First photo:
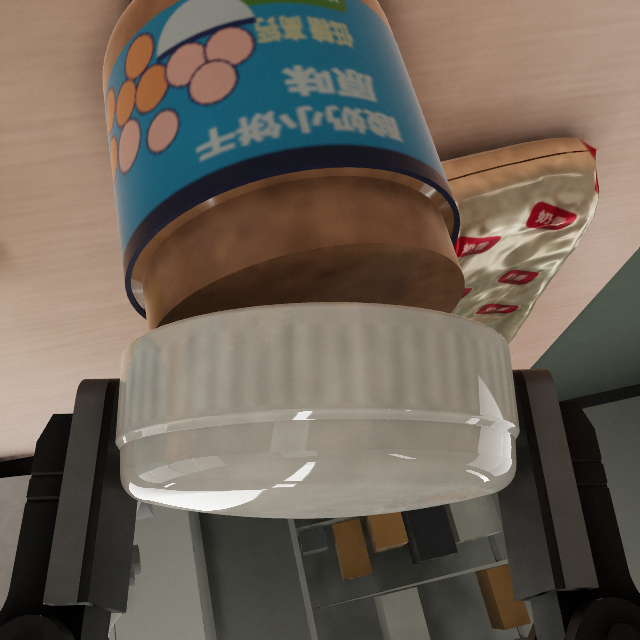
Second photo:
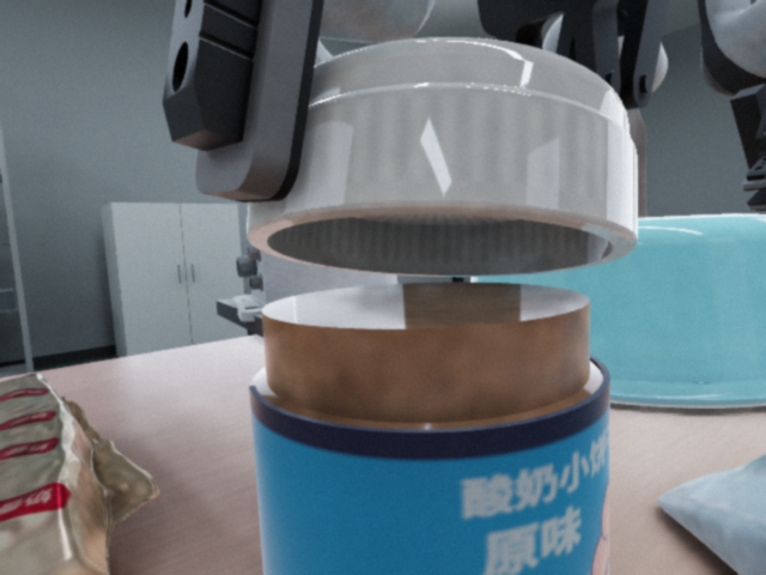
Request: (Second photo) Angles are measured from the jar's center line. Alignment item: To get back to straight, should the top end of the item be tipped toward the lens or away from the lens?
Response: The top end should be tipped 12° toward the lens.
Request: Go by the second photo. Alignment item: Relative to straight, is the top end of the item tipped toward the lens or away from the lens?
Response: The top end is tipped 12° away from the lens.
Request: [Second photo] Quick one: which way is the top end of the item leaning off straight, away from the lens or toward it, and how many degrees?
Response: Away from the lens, 12°
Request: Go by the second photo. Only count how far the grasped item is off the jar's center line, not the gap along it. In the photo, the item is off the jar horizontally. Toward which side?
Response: The right side
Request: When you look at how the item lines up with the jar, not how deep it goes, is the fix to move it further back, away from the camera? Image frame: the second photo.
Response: Yes
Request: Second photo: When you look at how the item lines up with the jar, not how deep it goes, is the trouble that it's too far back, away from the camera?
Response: No
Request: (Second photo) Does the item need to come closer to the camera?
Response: No.
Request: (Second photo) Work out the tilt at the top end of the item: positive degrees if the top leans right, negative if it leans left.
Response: +4°
